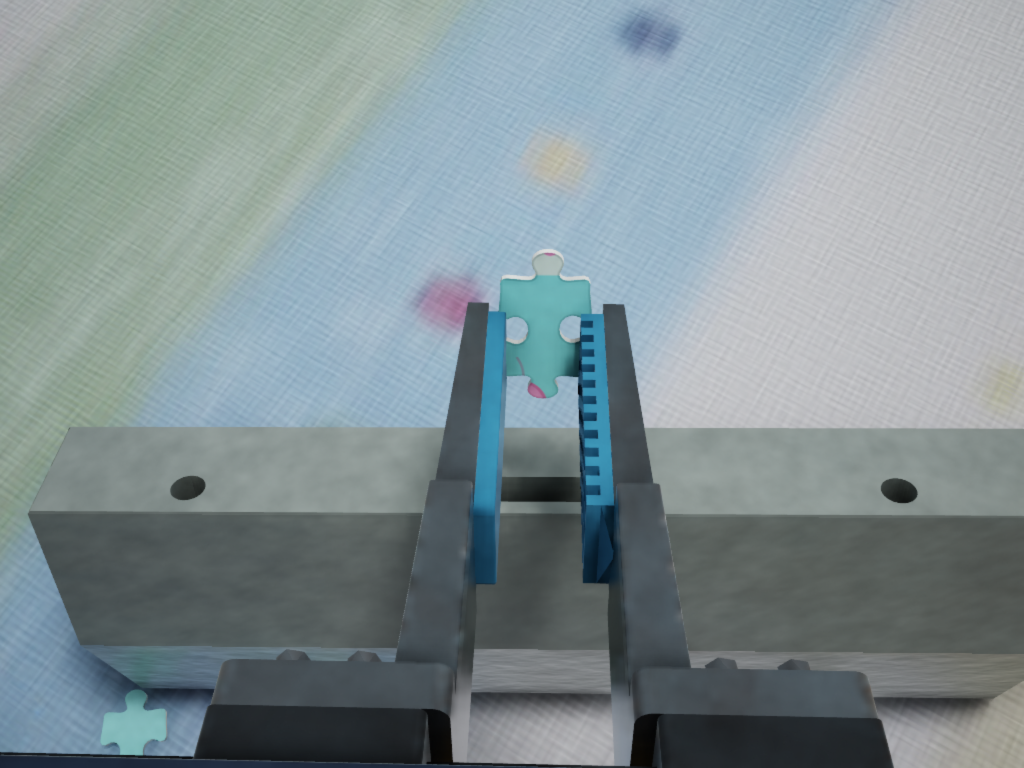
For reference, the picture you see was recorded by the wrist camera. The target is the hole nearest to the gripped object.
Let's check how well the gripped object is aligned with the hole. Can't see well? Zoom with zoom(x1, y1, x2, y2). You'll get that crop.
zoom(330, 210, 830, 710)
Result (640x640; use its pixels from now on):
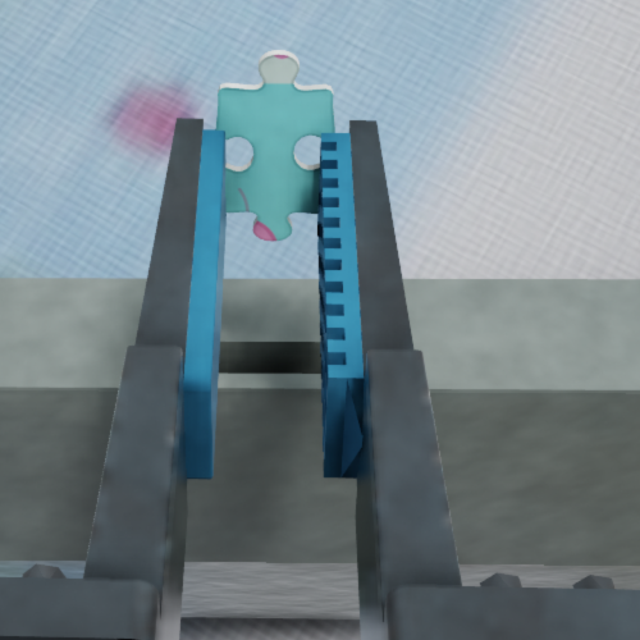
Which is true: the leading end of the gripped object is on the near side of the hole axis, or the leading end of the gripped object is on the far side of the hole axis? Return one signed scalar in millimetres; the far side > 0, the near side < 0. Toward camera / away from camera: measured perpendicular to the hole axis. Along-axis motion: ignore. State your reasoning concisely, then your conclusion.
Leading end at (272, 238), hole at (268, 357)
Gap along the axis ≈ 27.8 mm
Pushed straight in, it lands at (273, 380)
Its miss has a component of 23.0 px to the near side
Scale that way ≈ 4.63 px/mm
Offset = 23.0 / 4.63 = 5.0 mm
=> -5.0
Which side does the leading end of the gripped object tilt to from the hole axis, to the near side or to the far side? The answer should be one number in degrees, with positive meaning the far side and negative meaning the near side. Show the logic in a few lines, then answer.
If it were straight, the gripped object would be seen about 50° from end-on
It's seen about 55° from end-on
Its rear end leans 55 - 50 = 5° to the far side, so its leading end points to the near side
=> -5
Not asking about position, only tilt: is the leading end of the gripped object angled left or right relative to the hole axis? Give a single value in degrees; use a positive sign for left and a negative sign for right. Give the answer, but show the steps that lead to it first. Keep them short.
Leading end at (272, 238)
20 mm back along its center line: (275, 114)
If it were straight, that would be at (271, 121)
The difference has a component of 4.1 px right
At about 7.6 px/mm, that's 4.1 / 7.6 = 0.5 mm
Its rear end leans asin(0.5 / 20) = 1° that way, so its leading end points left
=> 1
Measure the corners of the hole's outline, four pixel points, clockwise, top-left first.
(198, 341), (337, 342), (338, 373), (196, 373)
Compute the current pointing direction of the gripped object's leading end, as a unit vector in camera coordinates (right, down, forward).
[0.00, 0.83, 0.56]
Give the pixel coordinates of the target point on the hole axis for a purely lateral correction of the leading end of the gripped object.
(266, 216)
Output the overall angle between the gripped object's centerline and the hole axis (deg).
5
